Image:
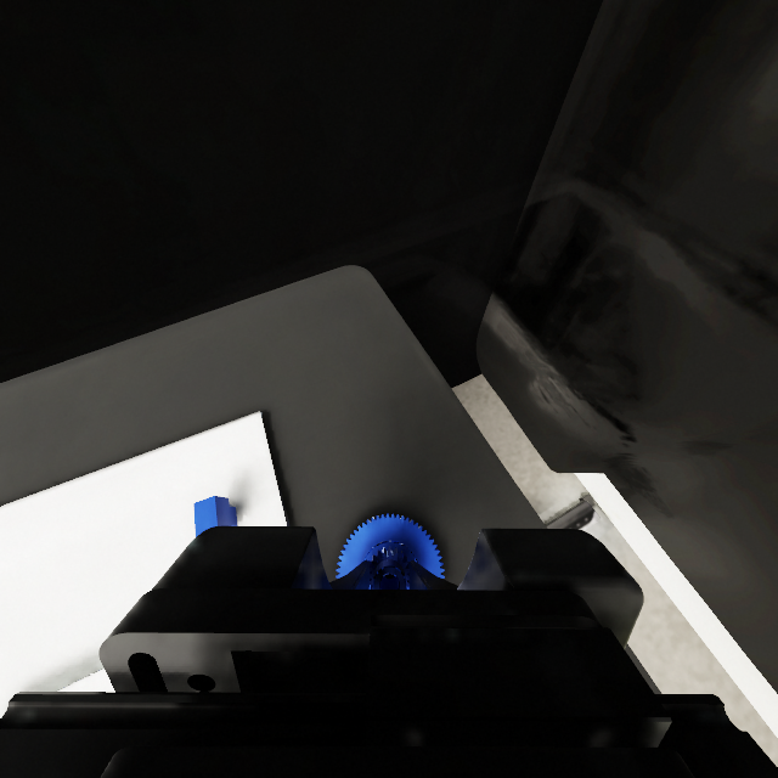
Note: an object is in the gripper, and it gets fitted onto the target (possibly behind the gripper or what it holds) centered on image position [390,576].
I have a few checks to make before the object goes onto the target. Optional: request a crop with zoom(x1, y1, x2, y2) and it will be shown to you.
zoom(300, 480, 460, 640)
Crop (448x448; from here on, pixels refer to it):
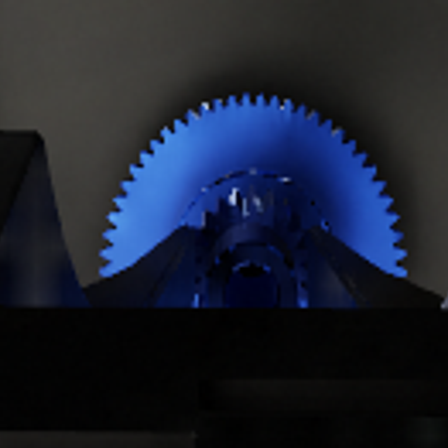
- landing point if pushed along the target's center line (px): (250,249)
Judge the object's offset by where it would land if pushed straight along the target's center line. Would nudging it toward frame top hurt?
Yes
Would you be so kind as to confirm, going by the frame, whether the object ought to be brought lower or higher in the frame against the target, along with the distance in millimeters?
Lower, 3.6 mm
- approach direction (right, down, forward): [0.00, 0.45, 0.89]
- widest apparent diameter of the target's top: 209 px
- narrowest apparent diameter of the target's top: 173 px
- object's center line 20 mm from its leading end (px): (251,294)
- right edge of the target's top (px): (340,271)
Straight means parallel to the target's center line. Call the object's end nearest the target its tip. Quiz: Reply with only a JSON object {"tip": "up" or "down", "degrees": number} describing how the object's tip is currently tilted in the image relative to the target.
{"tip": "up", "degrees": 10}
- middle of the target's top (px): (253,271)
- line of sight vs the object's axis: 17°
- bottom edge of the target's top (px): (253,381)
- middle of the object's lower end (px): (250,251)
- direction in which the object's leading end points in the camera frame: [-0.01, 0.28, 0.96]
